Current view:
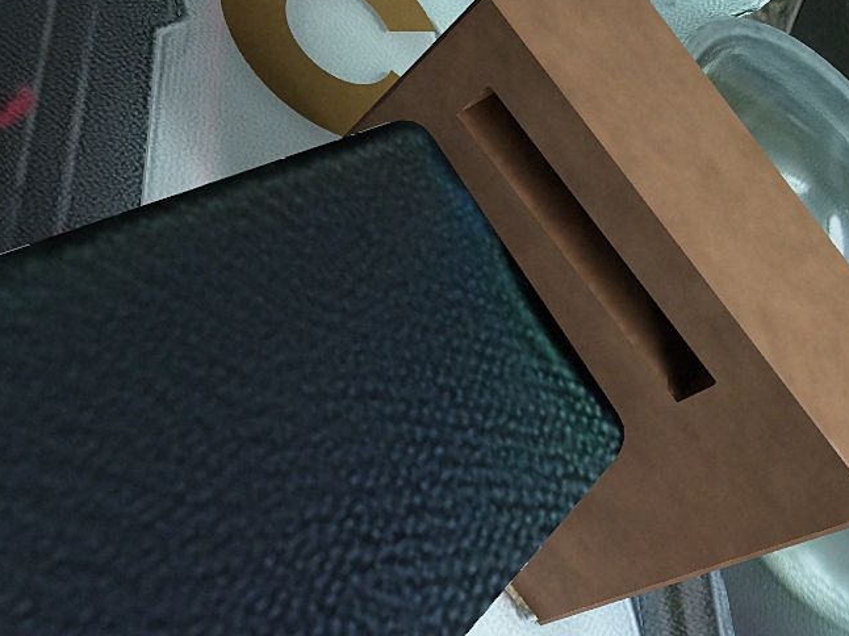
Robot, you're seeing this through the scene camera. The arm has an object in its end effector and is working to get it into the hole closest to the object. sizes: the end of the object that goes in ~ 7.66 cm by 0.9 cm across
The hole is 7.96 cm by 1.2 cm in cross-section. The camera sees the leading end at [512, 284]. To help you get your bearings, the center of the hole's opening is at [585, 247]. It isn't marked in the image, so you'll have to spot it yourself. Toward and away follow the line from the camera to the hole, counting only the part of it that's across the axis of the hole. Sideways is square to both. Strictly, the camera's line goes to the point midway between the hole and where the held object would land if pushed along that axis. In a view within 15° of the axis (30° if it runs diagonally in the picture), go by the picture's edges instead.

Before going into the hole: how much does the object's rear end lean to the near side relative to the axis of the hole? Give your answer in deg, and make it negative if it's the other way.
+6
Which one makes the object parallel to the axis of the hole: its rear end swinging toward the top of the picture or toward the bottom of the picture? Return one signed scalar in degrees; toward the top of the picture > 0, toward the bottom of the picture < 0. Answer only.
-4
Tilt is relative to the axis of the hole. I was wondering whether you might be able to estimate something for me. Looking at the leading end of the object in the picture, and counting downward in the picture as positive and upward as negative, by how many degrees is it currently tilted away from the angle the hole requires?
+4°
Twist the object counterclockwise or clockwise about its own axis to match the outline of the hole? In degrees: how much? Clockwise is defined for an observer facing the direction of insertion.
Counterclockwise, 1 deg
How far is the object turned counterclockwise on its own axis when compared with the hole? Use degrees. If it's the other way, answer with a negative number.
-1
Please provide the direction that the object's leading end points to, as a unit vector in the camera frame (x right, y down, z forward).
[0.51, -0.32, 0.80]
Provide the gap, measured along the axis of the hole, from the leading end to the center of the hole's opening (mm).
25.7 mm
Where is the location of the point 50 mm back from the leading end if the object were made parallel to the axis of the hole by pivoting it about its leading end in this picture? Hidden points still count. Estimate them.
[354, 422]
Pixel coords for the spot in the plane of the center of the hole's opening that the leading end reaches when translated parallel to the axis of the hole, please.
[573, 231]
